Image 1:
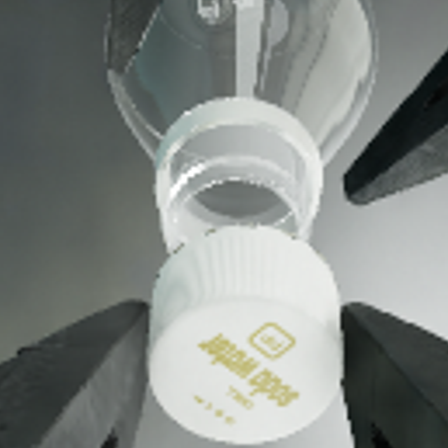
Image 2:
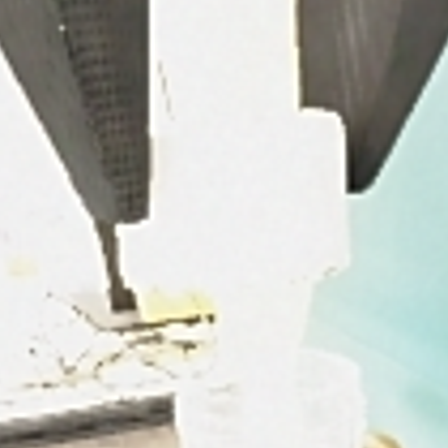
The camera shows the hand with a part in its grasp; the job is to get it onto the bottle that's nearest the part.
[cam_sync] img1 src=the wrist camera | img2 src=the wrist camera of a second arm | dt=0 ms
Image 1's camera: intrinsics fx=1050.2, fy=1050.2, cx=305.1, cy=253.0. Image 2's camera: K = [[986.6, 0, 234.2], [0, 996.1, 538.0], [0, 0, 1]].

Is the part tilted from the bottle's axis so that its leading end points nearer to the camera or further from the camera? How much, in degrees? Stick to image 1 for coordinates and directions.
nearer, 1 degree

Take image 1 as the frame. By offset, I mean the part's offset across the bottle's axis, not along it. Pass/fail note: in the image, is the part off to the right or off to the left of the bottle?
Off to the right

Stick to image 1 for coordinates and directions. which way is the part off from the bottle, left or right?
right

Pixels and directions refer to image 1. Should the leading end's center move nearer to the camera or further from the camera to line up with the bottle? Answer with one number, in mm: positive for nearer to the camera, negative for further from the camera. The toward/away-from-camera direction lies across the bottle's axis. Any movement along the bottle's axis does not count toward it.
4.2

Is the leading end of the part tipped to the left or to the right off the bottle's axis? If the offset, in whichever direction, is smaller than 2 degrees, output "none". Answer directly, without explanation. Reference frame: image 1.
none

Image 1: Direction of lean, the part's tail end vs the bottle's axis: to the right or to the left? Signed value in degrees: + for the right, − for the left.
1
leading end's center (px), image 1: [245, 301]
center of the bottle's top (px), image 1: [236, 236]
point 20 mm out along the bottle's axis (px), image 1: [234, 302]
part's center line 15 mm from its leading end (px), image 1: [245, 360]
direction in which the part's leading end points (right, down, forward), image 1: [-0.05, -0.55, 0.83]
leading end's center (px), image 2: [235, 270]
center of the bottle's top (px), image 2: [268, 373]
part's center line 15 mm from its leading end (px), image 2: [226, 149]
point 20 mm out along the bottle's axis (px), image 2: [261, 222]
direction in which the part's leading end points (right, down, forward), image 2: [0.08, 0.90, 0.43]
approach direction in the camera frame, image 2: [0.06, 0.89, 0.44]
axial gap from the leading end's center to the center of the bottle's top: 13.6 mm
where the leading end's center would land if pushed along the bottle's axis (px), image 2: [241, 369]
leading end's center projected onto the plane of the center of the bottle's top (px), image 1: [246, 257]

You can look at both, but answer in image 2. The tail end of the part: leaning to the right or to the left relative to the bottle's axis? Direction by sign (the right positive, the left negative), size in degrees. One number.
-1

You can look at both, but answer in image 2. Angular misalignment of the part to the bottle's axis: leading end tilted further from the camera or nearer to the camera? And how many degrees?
nearer, 1 degree
